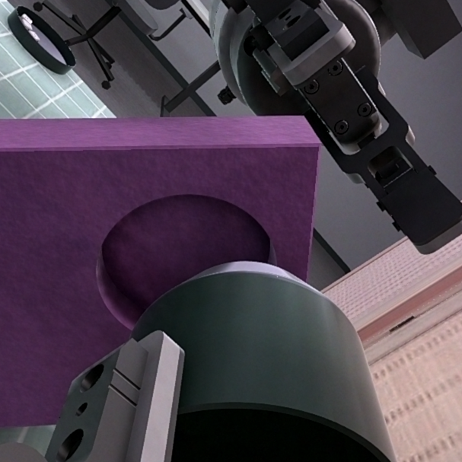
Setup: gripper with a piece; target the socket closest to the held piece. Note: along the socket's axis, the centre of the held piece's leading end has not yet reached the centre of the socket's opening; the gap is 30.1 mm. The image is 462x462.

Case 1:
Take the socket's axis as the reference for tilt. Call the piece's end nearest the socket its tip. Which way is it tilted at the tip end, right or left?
right
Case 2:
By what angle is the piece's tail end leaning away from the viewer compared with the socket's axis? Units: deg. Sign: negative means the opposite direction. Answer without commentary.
1
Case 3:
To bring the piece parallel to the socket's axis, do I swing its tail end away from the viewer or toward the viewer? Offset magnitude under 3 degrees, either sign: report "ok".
ok
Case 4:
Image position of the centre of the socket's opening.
[188, 275]
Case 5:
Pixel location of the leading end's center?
[245, 321]
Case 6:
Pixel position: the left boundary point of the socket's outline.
[97, 285]
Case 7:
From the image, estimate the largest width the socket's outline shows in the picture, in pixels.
181
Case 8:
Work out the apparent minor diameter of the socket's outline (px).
150
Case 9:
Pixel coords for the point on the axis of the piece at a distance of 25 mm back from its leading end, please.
[244, 376]
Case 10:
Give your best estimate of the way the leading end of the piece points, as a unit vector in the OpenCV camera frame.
[0.03, -0.50, 0.87]
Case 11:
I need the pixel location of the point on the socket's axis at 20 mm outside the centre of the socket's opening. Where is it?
[189, 307]
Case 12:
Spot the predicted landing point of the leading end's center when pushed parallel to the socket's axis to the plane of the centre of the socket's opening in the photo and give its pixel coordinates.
[237, 271]
